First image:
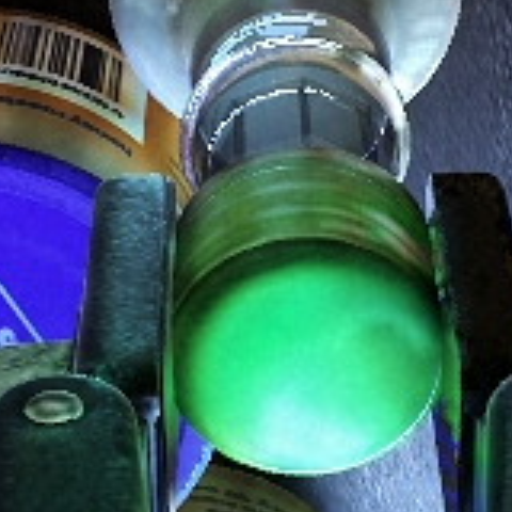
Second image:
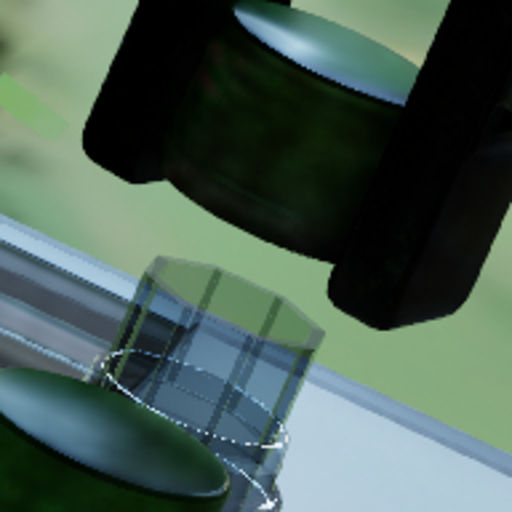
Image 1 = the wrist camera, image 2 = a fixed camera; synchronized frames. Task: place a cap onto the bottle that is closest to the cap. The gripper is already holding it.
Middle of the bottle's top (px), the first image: [300, 224]
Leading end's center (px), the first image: [301, 261]
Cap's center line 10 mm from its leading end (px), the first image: [303, 316]
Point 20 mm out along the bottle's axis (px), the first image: [307, 328]
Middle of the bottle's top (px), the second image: [235, 301]
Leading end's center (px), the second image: [271, 208]
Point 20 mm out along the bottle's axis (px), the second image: [311, 128]
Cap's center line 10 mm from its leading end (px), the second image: [310, 121]
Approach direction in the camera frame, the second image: [-0.38, 0.88, 0.27]
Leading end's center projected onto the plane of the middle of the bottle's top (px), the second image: [228, 304]
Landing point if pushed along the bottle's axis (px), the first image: [297, 207]

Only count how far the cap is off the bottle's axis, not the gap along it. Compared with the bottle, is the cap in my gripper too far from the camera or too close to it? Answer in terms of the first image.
It's too close to the camera.

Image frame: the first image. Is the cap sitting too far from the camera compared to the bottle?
No

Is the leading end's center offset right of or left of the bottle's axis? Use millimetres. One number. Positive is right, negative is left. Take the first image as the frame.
0

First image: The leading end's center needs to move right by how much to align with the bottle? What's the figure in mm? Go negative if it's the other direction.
0

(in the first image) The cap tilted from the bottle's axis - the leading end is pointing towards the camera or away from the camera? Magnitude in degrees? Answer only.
0 degrees
